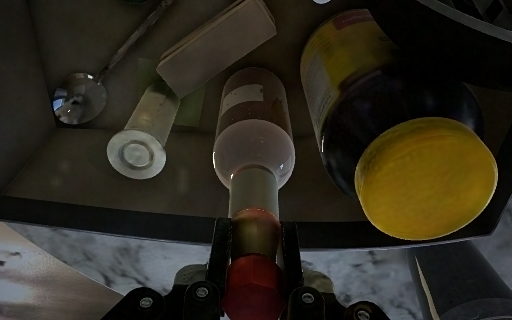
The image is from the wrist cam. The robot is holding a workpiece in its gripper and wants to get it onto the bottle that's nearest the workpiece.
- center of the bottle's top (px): (253,268)
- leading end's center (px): (253,277)
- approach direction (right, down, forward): [0.00, -0.54, 0.84]
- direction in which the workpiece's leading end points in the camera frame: [0.01, -0.48, 0.88]
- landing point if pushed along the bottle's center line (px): (253,268)
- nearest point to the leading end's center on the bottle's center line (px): (253,278)
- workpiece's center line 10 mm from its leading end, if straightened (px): (253,298)

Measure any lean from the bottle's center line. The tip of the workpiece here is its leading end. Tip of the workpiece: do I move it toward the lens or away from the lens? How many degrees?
Toward the lens, 4°

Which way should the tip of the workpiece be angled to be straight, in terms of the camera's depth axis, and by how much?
Toward the camera, 4°

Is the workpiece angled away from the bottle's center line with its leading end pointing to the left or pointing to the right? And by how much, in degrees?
right, 1 deg
